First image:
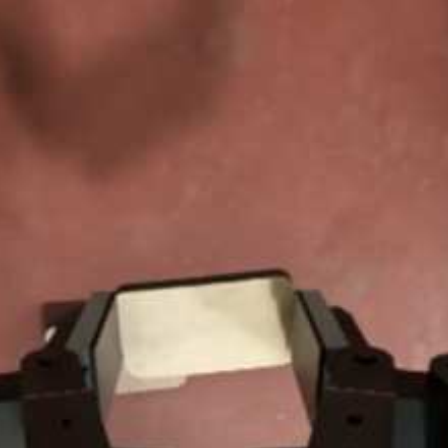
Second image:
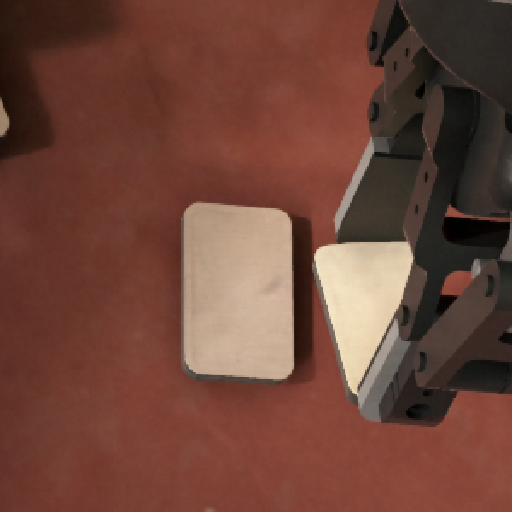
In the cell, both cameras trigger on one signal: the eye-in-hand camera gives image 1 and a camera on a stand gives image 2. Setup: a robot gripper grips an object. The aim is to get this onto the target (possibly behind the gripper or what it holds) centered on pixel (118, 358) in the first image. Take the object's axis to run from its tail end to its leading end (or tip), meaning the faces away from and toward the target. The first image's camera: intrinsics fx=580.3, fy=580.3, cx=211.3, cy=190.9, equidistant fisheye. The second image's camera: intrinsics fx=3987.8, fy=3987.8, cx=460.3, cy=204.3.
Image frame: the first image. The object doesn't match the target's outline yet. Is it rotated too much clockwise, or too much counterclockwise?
It's rotated too much counterclockwise.
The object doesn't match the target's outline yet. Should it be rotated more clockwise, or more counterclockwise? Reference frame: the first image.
It should be rotated more clockwise.
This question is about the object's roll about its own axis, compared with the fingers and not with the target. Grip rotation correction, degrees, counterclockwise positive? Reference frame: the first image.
-6.4°
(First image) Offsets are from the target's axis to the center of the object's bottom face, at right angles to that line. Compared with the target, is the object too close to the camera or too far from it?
Too close
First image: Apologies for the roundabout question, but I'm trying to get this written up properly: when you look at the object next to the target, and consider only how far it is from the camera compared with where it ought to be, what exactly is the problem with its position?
It's too close to the camera
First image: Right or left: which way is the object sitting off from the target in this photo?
right
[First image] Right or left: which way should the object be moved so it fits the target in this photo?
left
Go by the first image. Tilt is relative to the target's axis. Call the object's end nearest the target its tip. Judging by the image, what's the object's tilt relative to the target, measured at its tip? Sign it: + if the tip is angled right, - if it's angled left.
16.6°
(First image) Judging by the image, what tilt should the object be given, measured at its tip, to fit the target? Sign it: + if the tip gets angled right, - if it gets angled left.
-16.6°
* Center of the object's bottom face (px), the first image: x=206, y=320
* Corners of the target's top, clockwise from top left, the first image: x=43, y=326, x=187, y=314, x=187, y=385, x=51, y=400
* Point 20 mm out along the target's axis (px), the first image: x=127, y=391
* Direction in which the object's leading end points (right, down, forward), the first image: [-0.01, -0.37, 0.93]
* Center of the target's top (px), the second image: x=239, y=290
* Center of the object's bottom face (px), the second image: x=384, y=327
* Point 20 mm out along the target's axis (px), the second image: x=256, y=261
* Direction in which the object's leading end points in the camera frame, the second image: [-0.14, 0.62, 0.77]
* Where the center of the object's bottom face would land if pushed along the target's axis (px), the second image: x=351, y=373
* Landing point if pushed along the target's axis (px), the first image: x=178, y=274
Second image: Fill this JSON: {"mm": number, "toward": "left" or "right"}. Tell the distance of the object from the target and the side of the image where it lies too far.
{"mm": 30.2, "toward": "right"}
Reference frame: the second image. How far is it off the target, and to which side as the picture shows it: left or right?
30.2 mm to the right
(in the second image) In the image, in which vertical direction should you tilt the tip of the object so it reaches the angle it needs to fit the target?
Up
